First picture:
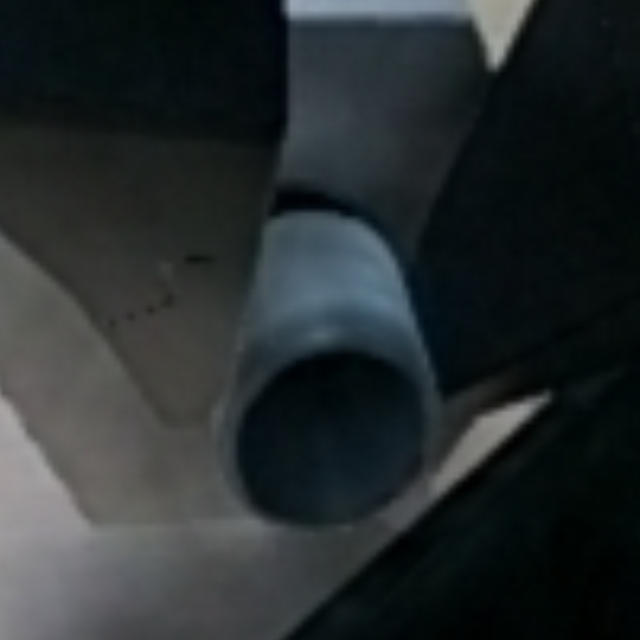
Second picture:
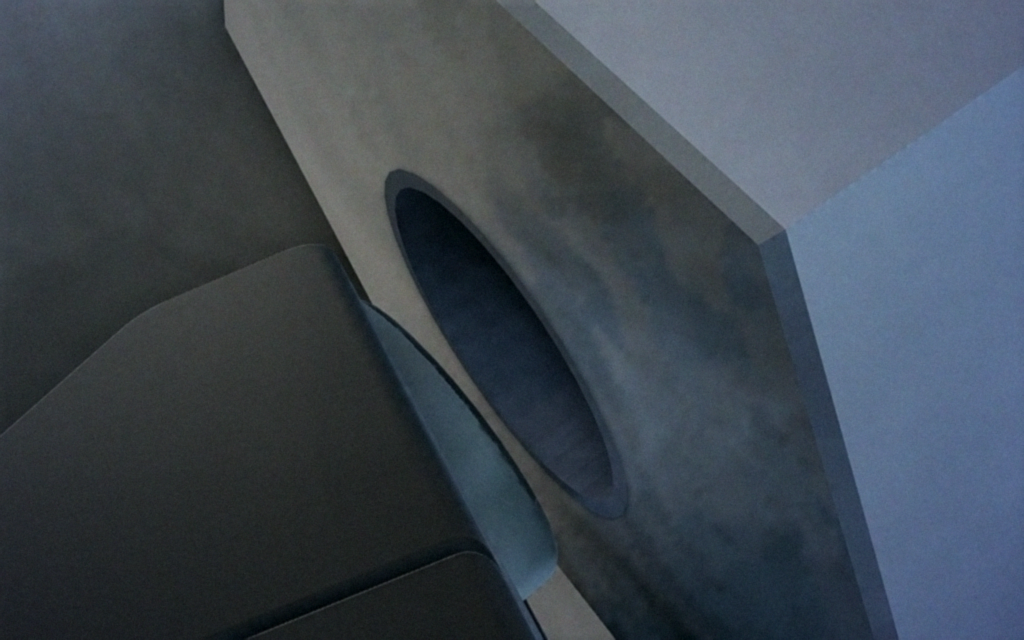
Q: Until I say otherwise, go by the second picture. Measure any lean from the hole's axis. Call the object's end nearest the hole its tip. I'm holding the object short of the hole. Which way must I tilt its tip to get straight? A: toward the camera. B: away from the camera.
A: A
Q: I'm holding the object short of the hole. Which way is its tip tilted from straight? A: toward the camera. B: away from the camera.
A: B
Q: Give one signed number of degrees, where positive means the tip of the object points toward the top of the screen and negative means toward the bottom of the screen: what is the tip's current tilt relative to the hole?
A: 4
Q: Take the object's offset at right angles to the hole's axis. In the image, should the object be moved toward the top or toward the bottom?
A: Top
